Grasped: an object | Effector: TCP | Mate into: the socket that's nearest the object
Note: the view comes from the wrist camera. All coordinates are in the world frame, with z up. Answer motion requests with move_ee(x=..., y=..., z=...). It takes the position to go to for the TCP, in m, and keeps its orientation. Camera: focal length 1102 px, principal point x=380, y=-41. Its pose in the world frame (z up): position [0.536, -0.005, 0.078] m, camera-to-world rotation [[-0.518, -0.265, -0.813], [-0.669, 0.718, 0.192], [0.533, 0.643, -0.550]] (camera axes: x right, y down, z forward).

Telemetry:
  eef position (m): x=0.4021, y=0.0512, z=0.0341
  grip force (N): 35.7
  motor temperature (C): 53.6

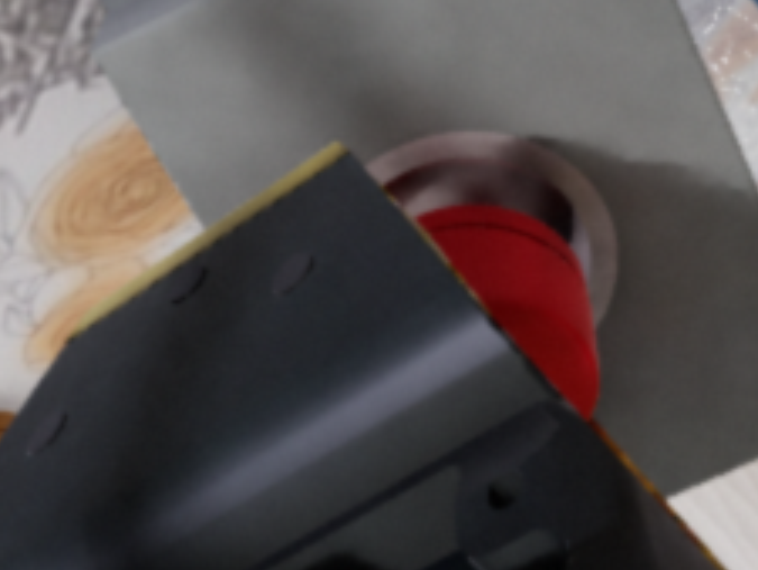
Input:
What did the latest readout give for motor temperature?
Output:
53.6 C

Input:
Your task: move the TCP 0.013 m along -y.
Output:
move_ee(x=0.4021, y=0.0382, z=0.0341)
